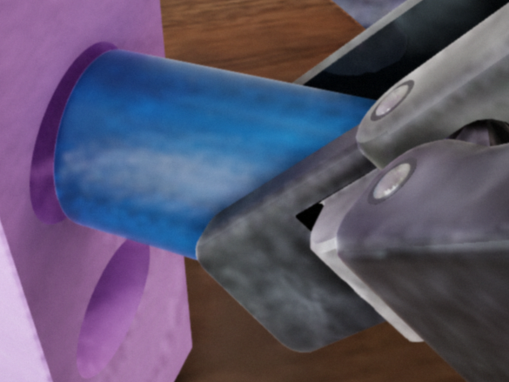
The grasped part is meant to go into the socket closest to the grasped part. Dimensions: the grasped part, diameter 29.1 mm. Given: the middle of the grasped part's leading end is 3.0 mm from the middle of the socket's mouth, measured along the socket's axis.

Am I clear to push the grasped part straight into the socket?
Not yet. Tilt the grasped part's back end 4.8° toward the bottom of the picture and 4.4° to the far side, pivoting on its leading end. Then push it straight in.

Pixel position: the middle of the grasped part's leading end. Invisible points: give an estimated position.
(97, 136)

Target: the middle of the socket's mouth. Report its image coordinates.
(80, 133)

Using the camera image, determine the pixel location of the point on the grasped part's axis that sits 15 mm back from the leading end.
(182, 157)

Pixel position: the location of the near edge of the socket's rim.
(42, 120)

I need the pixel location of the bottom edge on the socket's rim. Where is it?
(48, 224)

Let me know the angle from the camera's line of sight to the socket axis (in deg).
67.2

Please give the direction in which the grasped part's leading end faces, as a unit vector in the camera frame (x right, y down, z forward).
[-0.84, -0.21, 0.50]

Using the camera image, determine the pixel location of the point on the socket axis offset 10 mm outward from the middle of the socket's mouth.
(135, 153)

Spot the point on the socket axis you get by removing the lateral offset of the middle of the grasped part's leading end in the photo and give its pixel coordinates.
(96, 139)

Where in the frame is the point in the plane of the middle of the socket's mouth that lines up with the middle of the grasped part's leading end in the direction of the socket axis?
(81, 130)
